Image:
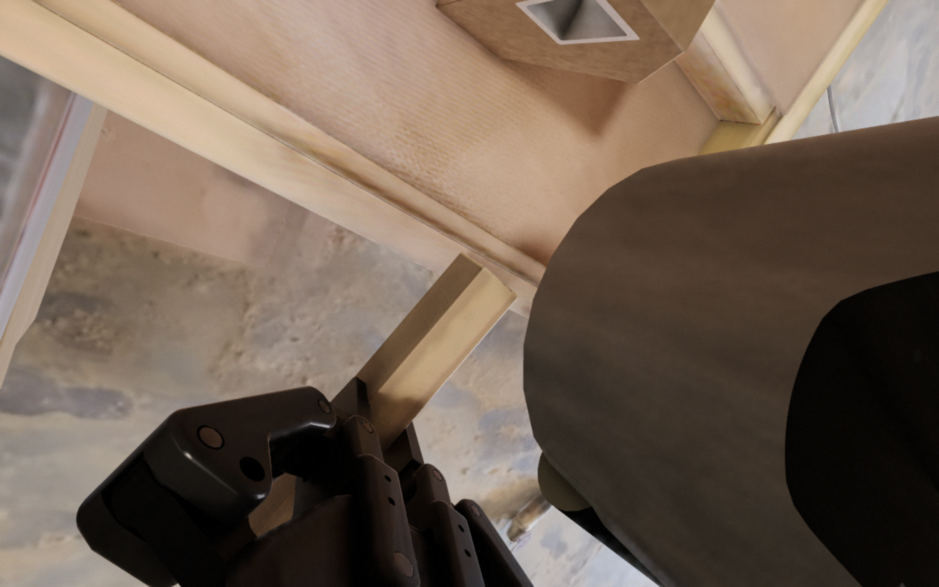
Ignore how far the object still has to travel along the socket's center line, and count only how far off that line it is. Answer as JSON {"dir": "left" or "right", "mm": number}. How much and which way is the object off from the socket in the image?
{"dir": "right", "mm": 17.6}

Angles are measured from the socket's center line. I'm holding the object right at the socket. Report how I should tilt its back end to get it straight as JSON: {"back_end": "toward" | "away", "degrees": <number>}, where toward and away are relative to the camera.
{"back_end": "away", "degrees": 9}

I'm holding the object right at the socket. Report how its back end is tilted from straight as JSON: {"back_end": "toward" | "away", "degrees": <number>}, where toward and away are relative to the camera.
{"back_end": "toward", "degrees": 9}

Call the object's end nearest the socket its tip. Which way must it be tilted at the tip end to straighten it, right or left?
left

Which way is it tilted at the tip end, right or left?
right

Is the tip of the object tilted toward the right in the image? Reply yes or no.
yes

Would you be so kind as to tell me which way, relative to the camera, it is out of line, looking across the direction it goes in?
Away from the camera
